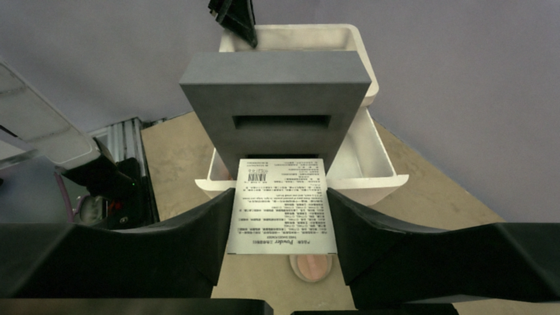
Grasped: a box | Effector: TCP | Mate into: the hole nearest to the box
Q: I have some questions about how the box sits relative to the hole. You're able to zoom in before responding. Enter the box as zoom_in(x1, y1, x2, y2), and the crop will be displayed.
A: zoom_in(180, 80, 360, 260)
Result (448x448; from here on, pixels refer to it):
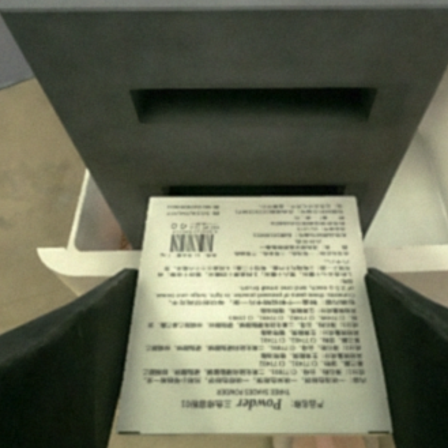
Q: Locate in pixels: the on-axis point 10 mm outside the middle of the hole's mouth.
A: (253, 215)
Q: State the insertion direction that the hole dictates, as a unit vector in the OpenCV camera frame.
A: [0.00, -0.84, 0.55]
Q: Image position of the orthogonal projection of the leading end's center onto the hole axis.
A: (253, 224)
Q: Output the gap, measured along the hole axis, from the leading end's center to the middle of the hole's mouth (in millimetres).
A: 14
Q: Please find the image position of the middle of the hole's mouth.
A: (253, 195)
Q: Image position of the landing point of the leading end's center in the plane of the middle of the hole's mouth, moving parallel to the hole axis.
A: (252, 176)
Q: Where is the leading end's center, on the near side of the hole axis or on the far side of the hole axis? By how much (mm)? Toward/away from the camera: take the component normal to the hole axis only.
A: 15 mm to the near side
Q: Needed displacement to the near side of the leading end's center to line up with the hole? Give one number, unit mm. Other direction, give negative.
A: -15
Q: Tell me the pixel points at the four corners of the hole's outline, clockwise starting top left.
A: (160, 185), (346, 184), (339, 204), (167, 205)
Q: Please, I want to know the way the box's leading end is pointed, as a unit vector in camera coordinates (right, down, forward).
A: [0.00, -0.85, 0.53]
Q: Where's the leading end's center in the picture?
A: (252, 206)
